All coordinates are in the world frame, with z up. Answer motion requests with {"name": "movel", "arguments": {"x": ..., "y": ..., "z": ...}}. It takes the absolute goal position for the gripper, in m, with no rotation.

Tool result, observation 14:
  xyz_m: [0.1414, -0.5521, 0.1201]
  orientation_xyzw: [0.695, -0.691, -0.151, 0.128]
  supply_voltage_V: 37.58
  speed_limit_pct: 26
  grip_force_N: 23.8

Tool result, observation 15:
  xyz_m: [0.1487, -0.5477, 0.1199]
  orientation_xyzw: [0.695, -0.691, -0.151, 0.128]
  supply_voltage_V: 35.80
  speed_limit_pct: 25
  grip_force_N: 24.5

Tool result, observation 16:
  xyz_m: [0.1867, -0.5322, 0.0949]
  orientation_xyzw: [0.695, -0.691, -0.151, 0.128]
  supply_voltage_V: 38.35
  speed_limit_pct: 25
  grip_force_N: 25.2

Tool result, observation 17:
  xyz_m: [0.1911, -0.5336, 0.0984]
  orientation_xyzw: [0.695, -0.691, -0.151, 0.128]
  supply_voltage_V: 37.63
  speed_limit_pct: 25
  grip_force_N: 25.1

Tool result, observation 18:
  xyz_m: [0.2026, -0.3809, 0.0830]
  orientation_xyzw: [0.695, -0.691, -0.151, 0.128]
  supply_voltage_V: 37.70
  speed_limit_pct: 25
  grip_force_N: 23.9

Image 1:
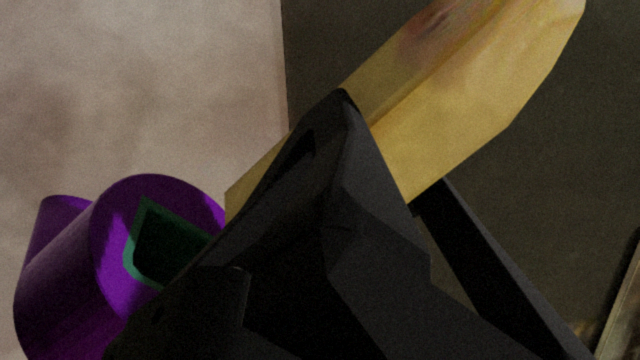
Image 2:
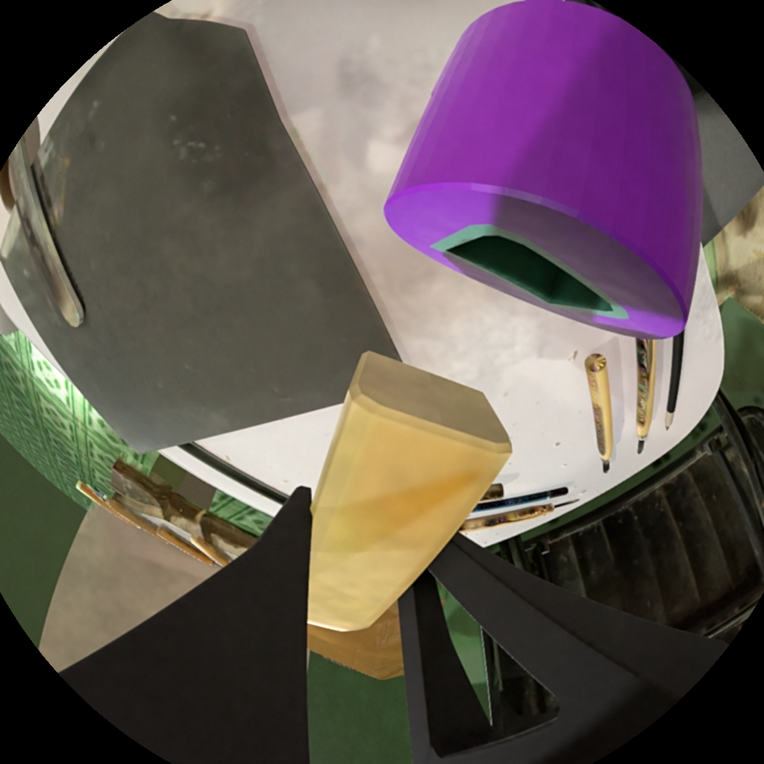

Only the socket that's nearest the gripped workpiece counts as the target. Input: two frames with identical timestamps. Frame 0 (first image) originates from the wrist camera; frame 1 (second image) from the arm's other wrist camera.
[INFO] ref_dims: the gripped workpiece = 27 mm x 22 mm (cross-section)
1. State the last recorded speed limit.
25%
